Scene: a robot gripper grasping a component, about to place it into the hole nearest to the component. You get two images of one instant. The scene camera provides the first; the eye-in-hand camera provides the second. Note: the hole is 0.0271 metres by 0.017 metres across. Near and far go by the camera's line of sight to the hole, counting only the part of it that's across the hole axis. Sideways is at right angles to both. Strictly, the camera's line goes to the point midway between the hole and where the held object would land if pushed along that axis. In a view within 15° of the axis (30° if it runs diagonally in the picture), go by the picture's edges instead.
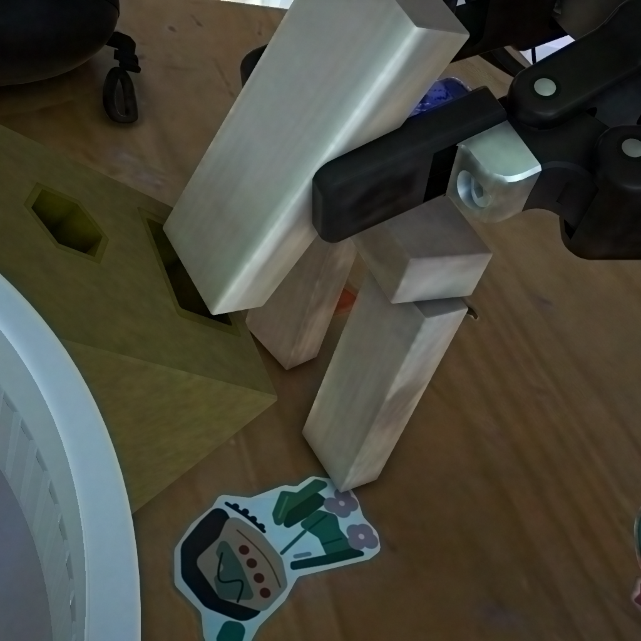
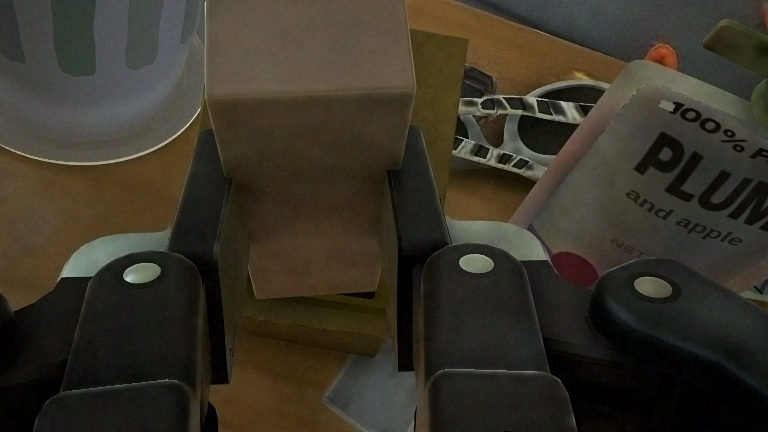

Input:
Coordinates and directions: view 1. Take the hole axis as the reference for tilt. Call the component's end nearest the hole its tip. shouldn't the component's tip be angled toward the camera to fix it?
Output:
yes

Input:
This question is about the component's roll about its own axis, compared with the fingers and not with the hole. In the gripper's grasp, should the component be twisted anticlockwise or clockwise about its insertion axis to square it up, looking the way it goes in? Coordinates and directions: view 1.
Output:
Clockwise

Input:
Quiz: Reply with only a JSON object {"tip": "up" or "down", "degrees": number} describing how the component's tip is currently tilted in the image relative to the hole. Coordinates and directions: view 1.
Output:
{"tip": "down", "degrees": 11}

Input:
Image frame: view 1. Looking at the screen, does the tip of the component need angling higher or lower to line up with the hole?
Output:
Higher

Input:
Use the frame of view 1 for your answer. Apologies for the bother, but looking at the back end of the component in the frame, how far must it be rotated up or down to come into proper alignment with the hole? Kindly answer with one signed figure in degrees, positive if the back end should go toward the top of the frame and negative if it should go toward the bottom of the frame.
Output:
-11°

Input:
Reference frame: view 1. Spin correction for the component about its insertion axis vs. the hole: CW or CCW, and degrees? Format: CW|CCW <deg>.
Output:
CW 12

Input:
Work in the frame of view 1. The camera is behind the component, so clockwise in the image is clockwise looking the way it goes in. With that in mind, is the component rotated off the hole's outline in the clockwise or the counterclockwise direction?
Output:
It's rotated off in the counterclockwise direction.

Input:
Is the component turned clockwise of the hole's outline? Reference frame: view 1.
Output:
No.

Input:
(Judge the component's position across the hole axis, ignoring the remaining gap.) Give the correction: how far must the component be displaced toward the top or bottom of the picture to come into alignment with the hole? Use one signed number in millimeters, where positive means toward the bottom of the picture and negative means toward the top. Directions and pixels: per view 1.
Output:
-2.8 mm

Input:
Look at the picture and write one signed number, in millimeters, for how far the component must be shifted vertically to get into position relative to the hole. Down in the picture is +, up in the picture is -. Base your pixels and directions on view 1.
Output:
-2.8 mm

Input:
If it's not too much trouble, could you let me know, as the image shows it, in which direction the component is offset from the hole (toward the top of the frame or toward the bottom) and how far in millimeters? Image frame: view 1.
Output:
Toward the bottom of the frame, 2.8 mm
